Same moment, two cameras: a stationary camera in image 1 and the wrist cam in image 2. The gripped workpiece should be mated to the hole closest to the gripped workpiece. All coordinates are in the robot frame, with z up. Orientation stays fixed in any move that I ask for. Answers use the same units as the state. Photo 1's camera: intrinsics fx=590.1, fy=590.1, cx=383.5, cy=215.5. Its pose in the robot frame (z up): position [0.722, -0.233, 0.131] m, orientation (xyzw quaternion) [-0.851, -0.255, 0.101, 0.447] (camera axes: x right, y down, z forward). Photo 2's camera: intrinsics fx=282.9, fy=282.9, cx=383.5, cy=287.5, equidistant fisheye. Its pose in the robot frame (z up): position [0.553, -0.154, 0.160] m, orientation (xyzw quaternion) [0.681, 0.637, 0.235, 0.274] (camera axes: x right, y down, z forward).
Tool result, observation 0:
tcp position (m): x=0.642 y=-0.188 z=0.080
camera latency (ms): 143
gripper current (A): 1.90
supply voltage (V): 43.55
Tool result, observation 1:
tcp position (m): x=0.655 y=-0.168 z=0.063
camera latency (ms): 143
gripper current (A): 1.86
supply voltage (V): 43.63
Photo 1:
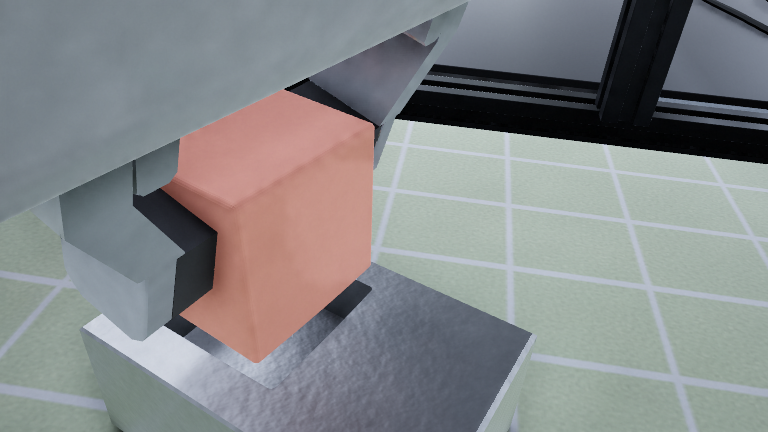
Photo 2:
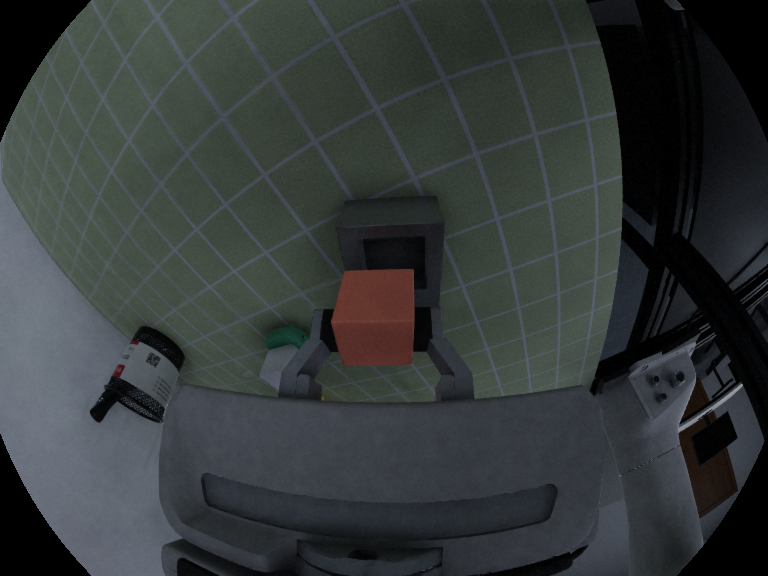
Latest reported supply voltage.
43.63 V

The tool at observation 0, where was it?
x=0.642 y=-0.188 z=0.080

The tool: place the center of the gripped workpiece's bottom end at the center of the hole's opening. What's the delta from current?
x=-0.006 y=0.008 z=-0.017
